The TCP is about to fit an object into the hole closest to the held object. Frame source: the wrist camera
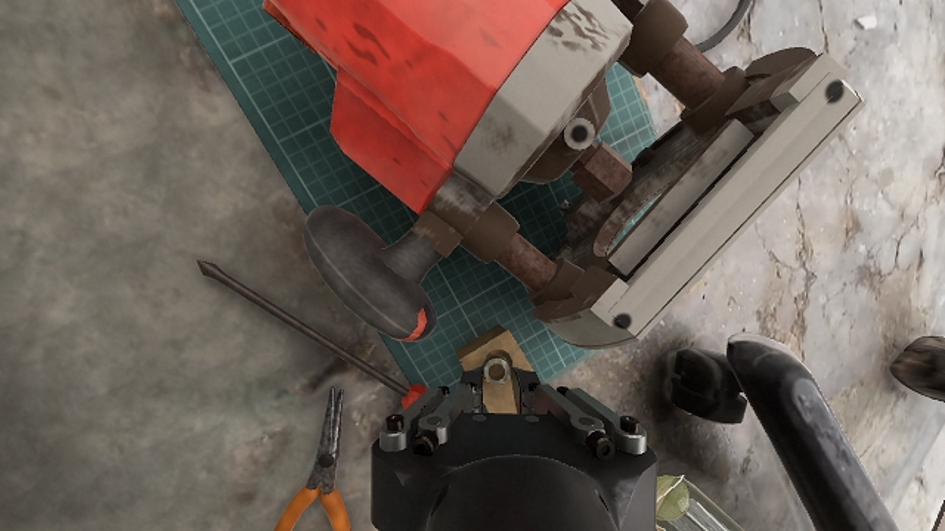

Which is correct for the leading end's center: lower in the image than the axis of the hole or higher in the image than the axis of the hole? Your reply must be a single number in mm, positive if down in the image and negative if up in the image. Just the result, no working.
2
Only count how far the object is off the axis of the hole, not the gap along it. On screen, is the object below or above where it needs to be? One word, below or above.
below
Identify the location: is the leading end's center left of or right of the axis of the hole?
Left
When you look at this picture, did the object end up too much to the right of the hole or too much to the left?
left
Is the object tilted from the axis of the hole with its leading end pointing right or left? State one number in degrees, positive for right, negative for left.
2.7
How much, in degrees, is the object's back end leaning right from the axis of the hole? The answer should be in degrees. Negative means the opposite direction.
-2.7
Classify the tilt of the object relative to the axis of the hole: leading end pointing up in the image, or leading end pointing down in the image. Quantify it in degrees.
Up, 5.8°
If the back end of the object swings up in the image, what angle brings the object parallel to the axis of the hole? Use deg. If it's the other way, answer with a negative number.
5.8
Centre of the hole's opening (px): (498, 364)
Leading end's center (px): (495, 368)
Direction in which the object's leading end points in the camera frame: [0.02, 0.12, 0.99]
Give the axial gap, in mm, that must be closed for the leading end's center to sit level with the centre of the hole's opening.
Hard to tell from nearly end-on: about 2 to 28 mm. A side view would settle it.
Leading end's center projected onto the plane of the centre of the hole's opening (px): (494, 367)
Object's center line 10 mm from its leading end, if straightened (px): (497, 369)
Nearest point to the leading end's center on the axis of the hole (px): (499, 364)
